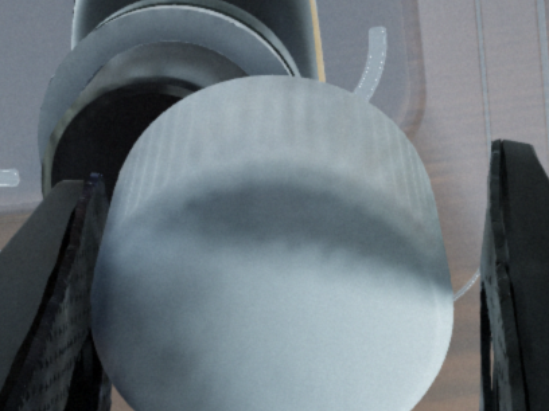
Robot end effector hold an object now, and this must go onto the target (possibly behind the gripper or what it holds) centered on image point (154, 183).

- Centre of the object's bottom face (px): (273, 219)
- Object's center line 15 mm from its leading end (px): (271, 319)
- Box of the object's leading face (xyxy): [113, 74, 434, 350]
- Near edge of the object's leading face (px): (316, 78)
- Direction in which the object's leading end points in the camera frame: [0.00, -0.38, 0.93]
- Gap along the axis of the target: 4.0 mm
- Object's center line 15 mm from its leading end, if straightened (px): (268, 283)
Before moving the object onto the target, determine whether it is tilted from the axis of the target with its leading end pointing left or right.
Left
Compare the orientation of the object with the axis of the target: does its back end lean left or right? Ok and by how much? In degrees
Right, 4°
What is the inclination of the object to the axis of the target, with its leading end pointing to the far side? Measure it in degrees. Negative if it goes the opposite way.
-12
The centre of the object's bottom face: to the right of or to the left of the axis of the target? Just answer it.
Right
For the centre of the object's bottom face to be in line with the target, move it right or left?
Left
